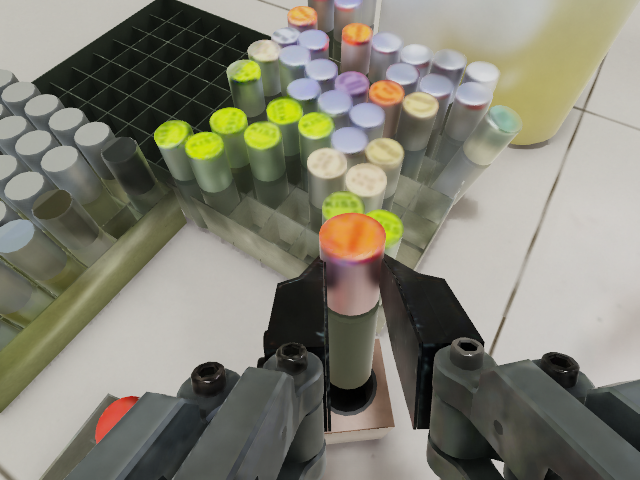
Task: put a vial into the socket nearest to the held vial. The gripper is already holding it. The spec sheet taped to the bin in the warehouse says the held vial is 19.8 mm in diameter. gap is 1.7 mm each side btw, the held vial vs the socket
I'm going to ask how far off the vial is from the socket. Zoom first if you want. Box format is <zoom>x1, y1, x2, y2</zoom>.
<zoom>230, 240, 460, 470</zoom>
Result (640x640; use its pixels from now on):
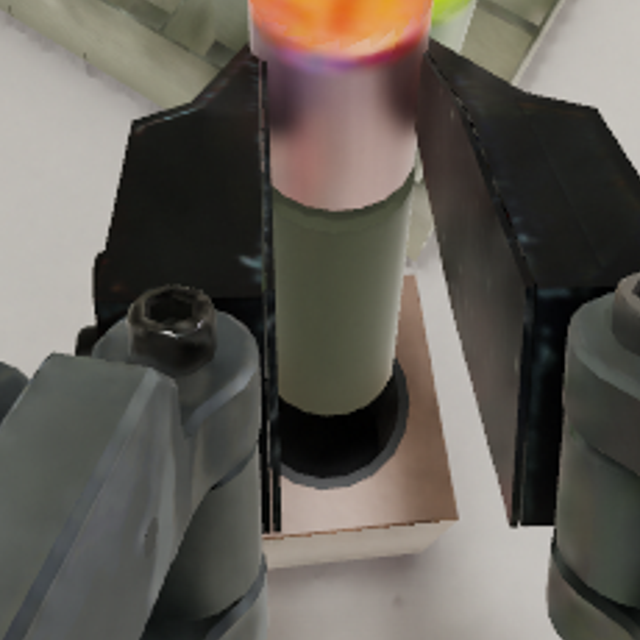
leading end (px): (326, 359)
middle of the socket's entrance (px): (323, 397)
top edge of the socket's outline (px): (321, 322)
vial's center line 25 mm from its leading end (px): (330, 265)
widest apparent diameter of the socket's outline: 157 px
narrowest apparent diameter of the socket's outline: 148 px
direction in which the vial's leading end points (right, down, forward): [0.03, 0.73, 0.69]
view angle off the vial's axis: 29°
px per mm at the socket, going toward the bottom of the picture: 6.7
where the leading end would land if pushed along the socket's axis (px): (323, 372)
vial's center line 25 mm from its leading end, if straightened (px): (336, 312)
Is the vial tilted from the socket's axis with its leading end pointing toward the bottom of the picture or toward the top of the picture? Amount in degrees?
15° down
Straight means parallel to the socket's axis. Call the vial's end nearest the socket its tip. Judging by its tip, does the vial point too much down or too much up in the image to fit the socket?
down
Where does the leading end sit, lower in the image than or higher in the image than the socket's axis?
higher
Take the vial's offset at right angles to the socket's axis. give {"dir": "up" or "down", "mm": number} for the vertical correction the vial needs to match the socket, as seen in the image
{"dir": "down", "mm": 3.9}
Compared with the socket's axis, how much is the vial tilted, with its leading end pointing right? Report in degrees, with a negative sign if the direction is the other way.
1
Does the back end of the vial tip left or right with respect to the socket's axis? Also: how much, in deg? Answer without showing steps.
1° left
